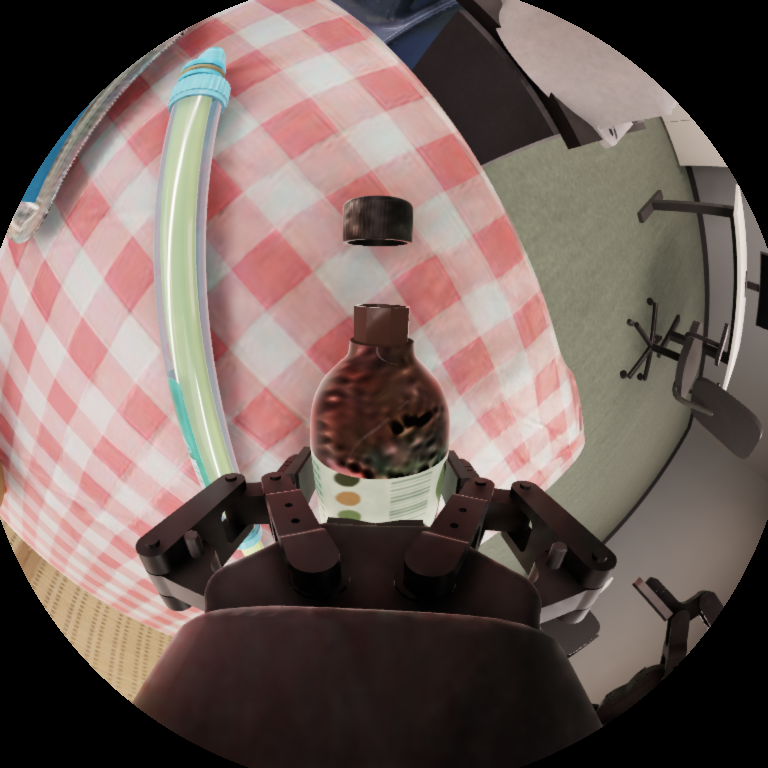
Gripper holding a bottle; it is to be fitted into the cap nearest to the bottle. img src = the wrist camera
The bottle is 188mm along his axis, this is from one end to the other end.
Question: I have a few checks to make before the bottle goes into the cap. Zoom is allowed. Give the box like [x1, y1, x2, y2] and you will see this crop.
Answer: [230, 190, 590, 550]
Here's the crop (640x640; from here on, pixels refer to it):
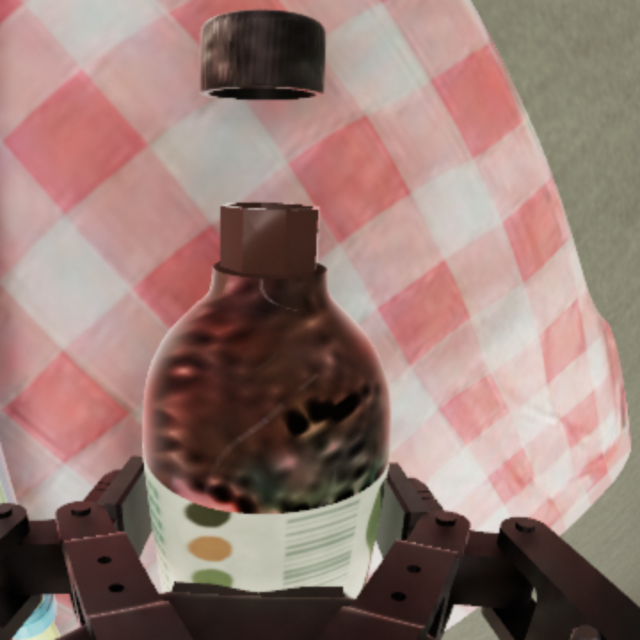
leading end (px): (271, 205)
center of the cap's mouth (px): (262, 94)
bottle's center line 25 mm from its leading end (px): (268, 310)
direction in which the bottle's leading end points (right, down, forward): [0.03, -0.94, -0.34]
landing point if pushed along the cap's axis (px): (273, 91)
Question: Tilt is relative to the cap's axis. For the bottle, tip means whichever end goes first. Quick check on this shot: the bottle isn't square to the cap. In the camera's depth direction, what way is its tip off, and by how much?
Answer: Away from the camera, 2°
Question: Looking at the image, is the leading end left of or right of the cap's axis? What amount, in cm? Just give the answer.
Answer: right, 0.26 cm
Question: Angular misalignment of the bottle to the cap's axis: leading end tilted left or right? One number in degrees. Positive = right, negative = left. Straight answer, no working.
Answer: 1
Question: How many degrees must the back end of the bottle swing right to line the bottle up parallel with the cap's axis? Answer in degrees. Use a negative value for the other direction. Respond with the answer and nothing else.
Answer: 1
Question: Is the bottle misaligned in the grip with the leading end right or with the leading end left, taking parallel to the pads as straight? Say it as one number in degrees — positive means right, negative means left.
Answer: 0
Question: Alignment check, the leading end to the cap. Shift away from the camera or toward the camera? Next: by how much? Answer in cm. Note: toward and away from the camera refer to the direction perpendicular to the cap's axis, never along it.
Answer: Hard to tell from this view: probably between 0.00 cm and 1.60 cm away. I'd look again from closer, or from another side.
